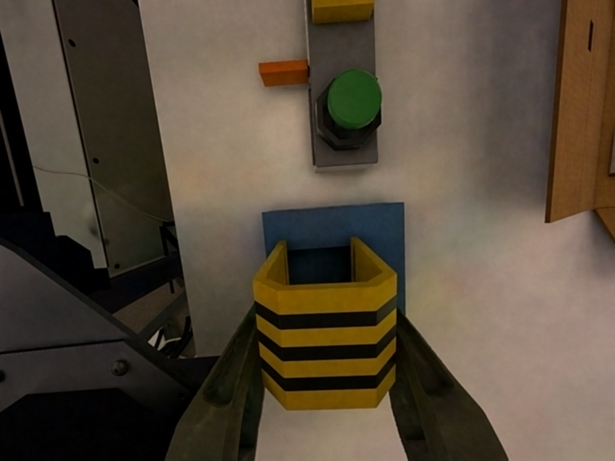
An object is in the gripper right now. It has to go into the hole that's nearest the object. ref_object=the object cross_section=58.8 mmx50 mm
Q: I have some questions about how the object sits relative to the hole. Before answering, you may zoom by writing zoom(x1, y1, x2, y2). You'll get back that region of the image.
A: zoom(200, 160, 430, 390)
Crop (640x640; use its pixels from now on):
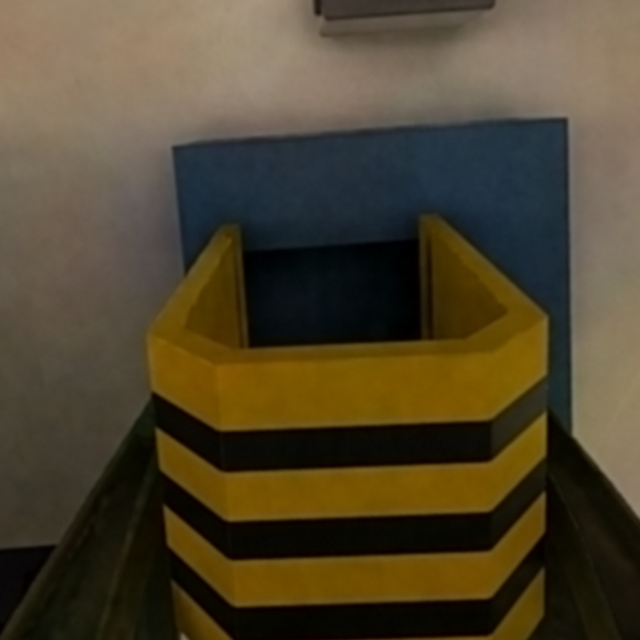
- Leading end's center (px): [333, 306]
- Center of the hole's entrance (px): [336, 333]
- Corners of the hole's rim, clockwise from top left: [223, 252], [438, 237], [445, 411], [238, 425]
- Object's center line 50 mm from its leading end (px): [342, 395]
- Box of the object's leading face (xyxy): [221, 213, 440, 394]
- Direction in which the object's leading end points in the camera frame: [0.02, -0.16, 0.99]
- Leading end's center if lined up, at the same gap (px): [337, 337]

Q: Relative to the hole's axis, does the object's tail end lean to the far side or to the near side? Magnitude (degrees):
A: Far side, 1.8°

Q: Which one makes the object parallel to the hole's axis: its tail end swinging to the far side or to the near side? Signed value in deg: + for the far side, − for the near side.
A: -1.8

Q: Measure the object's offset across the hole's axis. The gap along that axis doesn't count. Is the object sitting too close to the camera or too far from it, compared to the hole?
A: Too close

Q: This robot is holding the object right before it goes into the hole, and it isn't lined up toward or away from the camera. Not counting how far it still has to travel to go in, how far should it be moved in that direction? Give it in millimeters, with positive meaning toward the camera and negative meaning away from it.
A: -8.9 mm

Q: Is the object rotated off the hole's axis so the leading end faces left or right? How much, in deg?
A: Right, 1.3°

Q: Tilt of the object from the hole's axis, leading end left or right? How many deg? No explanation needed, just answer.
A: Right, 1.3°
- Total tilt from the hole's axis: 2.2°
